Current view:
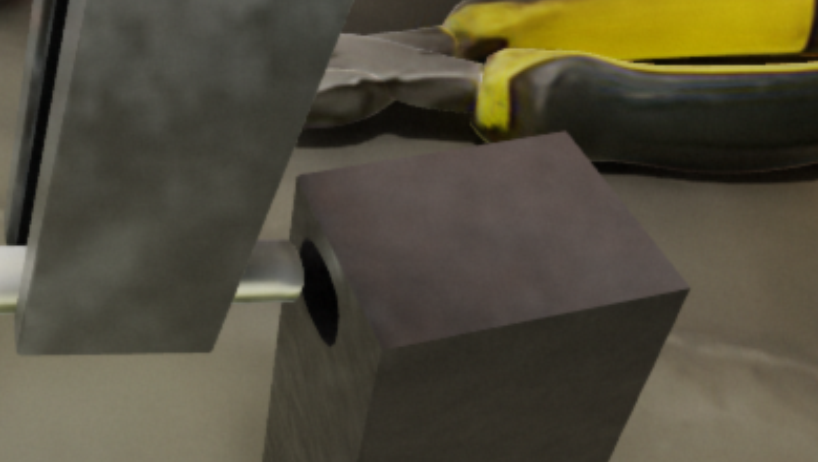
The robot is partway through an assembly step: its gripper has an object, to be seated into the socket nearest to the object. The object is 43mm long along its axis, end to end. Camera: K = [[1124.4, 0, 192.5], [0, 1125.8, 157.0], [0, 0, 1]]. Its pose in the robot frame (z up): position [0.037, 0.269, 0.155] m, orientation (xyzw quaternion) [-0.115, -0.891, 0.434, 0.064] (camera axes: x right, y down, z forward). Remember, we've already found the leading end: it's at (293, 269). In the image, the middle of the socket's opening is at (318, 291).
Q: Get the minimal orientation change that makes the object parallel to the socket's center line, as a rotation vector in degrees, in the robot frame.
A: [0, 9, 2]
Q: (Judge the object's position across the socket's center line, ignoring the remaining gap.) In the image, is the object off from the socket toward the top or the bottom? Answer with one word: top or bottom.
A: top
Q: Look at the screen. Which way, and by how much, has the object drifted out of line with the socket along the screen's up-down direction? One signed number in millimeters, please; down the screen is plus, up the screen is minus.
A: -3.1 mm
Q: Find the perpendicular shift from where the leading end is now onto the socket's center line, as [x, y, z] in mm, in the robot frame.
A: [0.0, 0.3, -4.3]
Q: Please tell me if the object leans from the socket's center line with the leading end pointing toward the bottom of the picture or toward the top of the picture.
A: down
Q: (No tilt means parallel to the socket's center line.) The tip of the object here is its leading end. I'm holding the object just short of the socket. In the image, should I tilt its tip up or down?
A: Up
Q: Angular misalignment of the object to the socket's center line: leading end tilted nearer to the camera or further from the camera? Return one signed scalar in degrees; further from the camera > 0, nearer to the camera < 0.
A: 5
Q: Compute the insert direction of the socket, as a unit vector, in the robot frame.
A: [-1.00, 0.00, 0.00]
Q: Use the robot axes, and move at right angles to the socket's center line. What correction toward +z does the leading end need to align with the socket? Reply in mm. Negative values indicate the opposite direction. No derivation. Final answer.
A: -4.3
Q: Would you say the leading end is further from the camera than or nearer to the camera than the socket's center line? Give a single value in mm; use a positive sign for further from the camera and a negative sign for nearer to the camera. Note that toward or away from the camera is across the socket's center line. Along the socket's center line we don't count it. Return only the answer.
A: -2.9
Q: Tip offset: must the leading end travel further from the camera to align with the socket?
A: yes
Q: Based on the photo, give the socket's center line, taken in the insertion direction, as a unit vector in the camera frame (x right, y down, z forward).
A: [0.97, -0.15, 0.21]
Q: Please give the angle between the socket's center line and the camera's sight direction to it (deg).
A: 73°
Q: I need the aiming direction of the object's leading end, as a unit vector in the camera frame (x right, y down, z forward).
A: [0.96, -0.01, 0.27]
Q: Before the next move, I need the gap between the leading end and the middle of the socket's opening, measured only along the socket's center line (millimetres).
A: 3.4 mm
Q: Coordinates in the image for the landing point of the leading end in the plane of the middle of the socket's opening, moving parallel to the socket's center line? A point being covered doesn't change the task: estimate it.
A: (320, 264)
